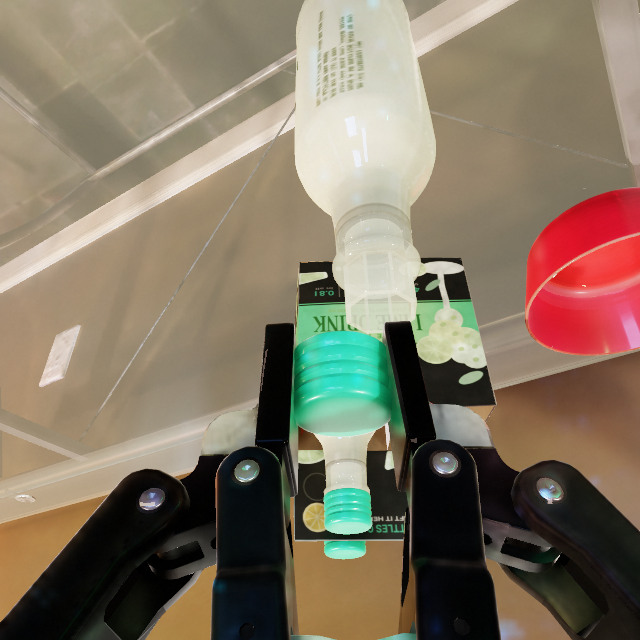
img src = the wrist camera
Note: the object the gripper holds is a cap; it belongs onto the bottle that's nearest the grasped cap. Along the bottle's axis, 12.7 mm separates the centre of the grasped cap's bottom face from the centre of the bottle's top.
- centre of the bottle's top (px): (380, 312)
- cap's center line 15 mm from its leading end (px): (342, 408)
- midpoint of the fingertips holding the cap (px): (339, 348)
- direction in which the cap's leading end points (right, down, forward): [-0.01, -0.82, 0.58]
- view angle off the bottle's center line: 52.9°
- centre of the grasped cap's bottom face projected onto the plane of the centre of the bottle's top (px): (338, 317)
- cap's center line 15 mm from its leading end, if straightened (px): (342, 408)
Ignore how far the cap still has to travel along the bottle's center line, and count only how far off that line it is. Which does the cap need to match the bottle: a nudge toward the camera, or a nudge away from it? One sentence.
It needs a nudge toward the camera.
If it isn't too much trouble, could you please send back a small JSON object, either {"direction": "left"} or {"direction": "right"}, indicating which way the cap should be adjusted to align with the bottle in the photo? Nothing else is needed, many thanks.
{"direction": "right"}
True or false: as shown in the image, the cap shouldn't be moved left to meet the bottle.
True
